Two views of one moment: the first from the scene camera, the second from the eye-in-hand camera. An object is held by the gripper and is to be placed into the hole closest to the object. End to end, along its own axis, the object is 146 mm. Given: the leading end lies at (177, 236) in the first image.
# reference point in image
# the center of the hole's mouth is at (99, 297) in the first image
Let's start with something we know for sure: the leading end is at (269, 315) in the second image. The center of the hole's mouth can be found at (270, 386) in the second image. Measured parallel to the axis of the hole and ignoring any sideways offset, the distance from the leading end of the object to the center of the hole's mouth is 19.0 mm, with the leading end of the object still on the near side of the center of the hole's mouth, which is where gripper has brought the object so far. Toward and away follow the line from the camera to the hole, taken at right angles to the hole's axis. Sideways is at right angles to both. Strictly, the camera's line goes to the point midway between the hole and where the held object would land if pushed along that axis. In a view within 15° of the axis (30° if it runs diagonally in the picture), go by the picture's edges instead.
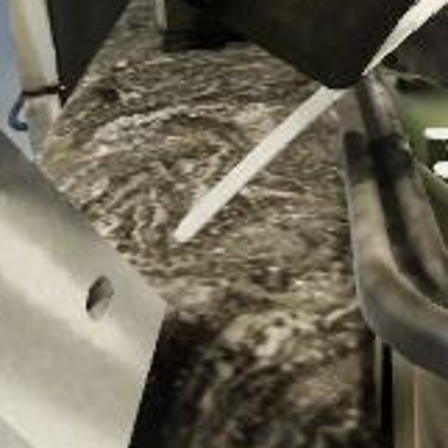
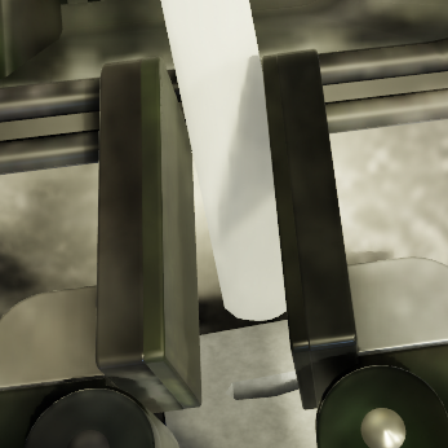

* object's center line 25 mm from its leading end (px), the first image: (282, 133)
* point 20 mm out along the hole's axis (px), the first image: (182, 232)
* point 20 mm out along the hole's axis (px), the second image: (266, 311)
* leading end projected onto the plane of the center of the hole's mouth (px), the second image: (272, 386)
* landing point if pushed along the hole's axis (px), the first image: (98, 297)
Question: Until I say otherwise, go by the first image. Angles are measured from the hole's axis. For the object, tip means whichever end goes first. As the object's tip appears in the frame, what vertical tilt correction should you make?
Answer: Tip tilted up
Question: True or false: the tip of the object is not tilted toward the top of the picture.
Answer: True
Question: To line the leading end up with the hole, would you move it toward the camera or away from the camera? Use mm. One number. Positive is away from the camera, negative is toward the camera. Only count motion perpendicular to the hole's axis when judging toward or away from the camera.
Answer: 0.4
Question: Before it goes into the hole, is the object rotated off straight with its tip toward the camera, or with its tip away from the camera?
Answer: It's rotated with its tip toward the camera.
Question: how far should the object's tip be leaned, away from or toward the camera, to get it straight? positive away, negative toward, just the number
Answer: +6°
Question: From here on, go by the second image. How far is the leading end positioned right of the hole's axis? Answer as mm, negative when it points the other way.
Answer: 0.4
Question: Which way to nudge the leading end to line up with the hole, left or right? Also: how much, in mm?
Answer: 0.4 mm left
